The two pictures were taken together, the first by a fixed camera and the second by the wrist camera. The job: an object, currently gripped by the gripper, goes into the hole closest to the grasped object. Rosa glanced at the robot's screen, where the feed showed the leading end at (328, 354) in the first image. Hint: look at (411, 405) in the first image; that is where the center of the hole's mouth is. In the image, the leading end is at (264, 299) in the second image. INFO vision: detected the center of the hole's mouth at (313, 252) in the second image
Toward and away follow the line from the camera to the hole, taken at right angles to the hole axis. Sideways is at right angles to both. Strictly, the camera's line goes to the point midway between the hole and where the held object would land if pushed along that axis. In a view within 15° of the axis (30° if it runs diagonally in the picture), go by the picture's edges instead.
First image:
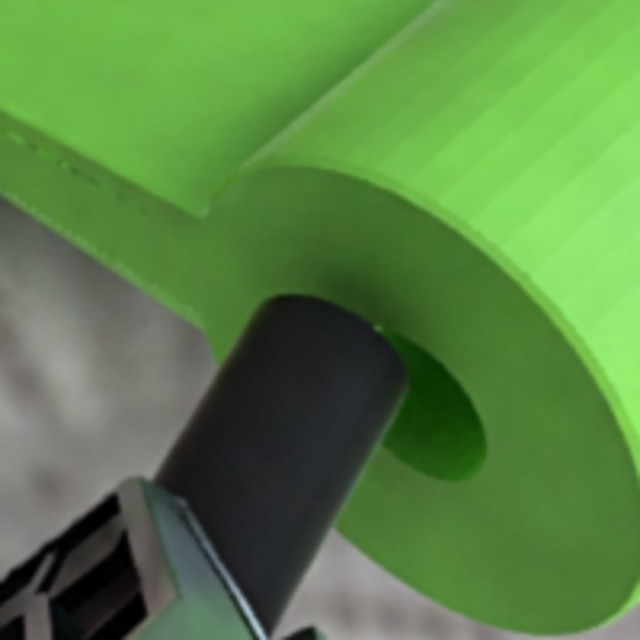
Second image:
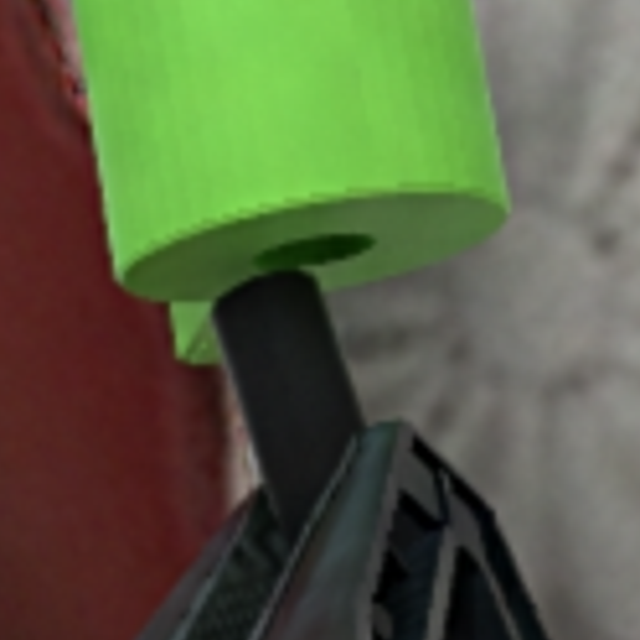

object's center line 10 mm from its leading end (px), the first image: (255, 480)
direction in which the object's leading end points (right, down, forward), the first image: [0.47, -0.68, 0.56]
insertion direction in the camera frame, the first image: [0.69, -0.53, 0.49]
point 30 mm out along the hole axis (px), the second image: (371, 595)
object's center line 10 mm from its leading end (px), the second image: (297, 400)
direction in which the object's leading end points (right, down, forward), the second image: [-0.28, -0.89, 0.35]
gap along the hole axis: 3 mm
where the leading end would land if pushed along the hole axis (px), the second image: (259, 268)
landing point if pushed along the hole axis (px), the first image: (358, 327)
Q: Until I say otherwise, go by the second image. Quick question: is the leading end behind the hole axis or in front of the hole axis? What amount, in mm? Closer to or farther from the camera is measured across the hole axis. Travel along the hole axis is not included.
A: 3 mm behind
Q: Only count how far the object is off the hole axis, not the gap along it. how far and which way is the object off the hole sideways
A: 5 mm left
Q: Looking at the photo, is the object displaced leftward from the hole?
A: Yes
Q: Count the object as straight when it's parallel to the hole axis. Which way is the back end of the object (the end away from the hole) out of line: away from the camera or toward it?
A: Toward it
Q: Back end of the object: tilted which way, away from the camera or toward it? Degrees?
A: Toward the camera, 12.7°
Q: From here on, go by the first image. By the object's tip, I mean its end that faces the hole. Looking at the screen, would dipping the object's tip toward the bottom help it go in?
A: Yes
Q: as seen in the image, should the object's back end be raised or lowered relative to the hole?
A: it should be raised.
